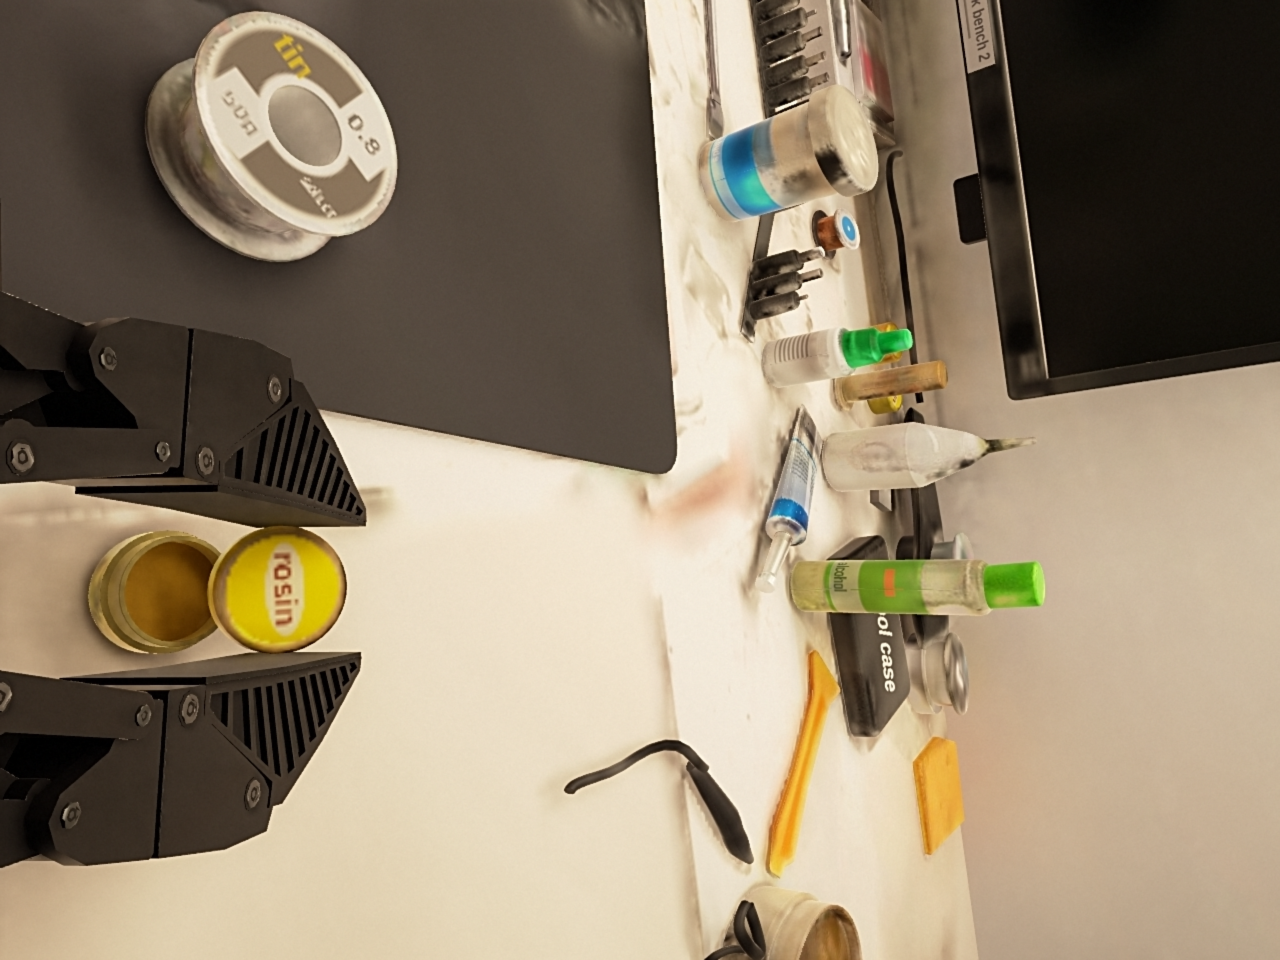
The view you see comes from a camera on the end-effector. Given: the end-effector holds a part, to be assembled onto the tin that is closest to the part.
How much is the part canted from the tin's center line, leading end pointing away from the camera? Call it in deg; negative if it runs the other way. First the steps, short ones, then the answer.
If it were straight, the part would be seen about 29° from end-on
It's seen about 12° from end-on
Its rear end leans 29 - 12 = 17° closer to the camera, so its leading end points farther from the camera
Answer: 17
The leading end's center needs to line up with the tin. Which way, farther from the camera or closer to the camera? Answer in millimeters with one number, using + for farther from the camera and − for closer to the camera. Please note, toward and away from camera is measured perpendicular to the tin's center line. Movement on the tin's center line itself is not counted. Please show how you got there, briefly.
Leading end at (276, 589), tin at (180, 590)
Gap along the axis ≈ 17.8 mm
Pushed straight on, it lands at (239, 591)
Its miss has a component of 59.1 px farther from the camera
Scale that way ≈ 4.09 px/mm
Offset = 59.1 / 4.09 = 14.4 mm
Answer: -14.4
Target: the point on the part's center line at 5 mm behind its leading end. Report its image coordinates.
(281, 589)
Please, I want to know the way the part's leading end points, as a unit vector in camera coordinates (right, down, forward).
[-0.58, 0.12, 0.81]
